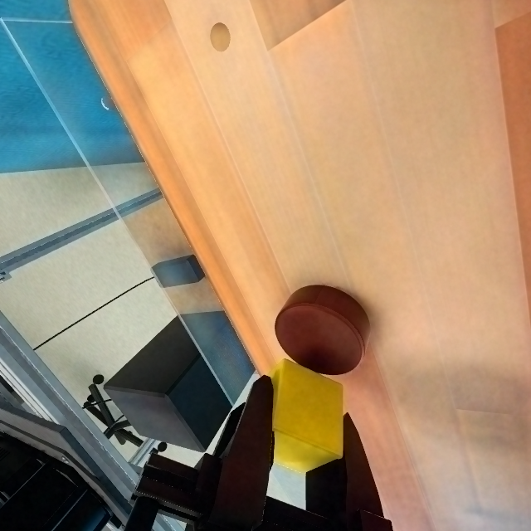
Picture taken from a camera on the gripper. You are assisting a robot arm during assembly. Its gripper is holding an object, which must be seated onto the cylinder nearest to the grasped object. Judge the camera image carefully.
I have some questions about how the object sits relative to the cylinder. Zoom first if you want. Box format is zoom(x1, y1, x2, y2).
zoom(170, 230, 440, 500)
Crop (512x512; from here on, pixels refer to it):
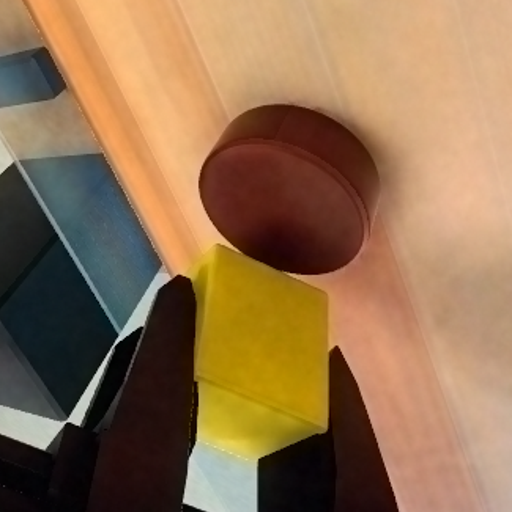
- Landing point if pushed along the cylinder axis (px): (259, 255)
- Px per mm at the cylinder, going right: 4.4
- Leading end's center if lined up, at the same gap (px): (260, 249)
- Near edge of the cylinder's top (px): (304, 153)
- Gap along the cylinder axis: 11.8 mm

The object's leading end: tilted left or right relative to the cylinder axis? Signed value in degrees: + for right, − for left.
-15.4

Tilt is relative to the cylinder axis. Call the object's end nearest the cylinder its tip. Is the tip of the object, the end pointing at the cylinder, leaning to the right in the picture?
No
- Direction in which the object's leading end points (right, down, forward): [0.19, -0.63, 0.76]

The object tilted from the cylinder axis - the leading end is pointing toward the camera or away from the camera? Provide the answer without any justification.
Toward
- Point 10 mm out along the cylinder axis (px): (263, 244)
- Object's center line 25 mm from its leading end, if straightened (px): (200, 386)

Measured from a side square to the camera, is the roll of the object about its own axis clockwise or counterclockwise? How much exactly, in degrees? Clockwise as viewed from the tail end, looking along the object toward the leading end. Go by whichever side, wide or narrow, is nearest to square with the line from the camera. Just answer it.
Clockwise, 25.7°
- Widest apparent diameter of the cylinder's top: 182 px
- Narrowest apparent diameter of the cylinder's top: 119 px

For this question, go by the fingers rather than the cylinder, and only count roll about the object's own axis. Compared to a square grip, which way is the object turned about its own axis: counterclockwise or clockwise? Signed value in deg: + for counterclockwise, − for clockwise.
-0.3
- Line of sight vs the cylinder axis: 47.7°
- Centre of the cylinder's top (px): (276, 213)
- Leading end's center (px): (242, 291)

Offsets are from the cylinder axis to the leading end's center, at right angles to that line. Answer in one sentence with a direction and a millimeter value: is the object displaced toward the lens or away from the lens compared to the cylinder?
It is displaced 17.0 mm away from the lens.

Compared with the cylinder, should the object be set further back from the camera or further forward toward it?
Further forward
